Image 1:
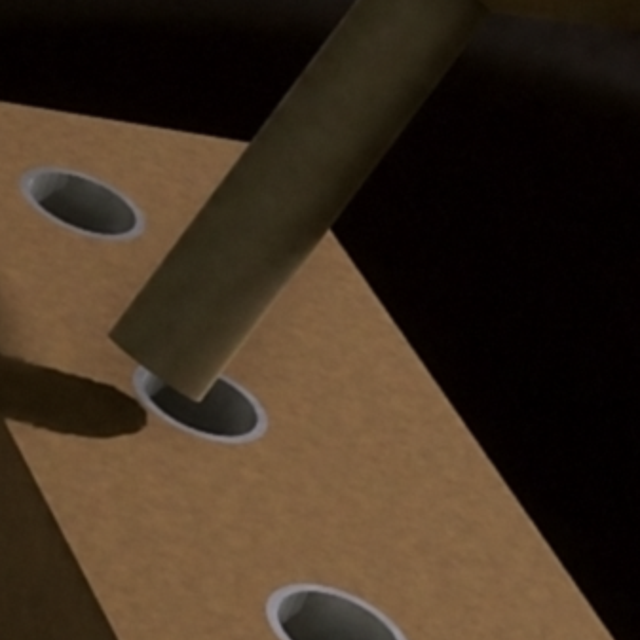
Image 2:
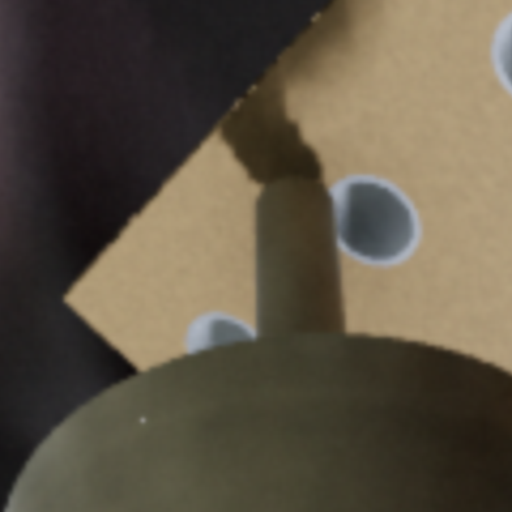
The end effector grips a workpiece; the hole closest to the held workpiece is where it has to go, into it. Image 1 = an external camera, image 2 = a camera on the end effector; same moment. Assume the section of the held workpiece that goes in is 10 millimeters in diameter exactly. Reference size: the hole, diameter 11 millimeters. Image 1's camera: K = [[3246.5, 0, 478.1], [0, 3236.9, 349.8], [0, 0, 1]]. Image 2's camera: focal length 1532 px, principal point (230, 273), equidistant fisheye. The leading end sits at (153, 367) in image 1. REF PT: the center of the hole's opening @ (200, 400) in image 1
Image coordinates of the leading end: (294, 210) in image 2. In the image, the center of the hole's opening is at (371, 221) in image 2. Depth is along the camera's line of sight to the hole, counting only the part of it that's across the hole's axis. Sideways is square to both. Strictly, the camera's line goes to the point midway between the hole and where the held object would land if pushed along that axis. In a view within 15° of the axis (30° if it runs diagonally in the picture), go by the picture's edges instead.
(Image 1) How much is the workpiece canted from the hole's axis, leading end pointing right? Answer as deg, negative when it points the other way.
-13.1

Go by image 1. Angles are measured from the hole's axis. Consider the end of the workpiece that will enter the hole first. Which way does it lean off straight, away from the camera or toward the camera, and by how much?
Toward the camera, 22.4°

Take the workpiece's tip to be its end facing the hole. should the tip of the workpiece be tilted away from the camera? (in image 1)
yes

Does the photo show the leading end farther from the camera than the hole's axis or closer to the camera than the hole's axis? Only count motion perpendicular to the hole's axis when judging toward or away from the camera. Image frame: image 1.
Closer

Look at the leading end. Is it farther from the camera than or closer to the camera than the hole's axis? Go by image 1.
Closer

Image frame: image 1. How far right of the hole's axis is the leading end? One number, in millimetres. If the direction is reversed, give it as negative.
-4.9
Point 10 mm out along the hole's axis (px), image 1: (240, 309)
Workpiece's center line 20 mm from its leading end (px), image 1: (290, 185)
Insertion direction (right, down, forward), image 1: [-0.39, 0.82, 0.42]
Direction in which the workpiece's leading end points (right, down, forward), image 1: [-0.60, 0.80, 0.03]
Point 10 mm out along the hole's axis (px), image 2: (341, 262)
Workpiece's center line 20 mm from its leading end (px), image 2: (300, 316)
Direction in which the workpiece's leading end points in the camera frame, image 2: [0.00, -0.63, 0.78]
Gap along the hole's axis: 4.8 mm
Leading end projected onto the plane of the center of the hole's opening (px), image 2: (310, 191)
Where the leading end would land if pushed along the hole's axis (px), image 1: (134, 412)

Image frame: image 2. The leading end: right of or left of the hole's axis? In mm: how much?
8.2 mm left

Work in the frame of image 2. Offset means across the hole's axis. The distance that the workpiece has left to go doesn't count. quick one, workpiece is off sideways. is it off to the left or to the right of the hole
to the left
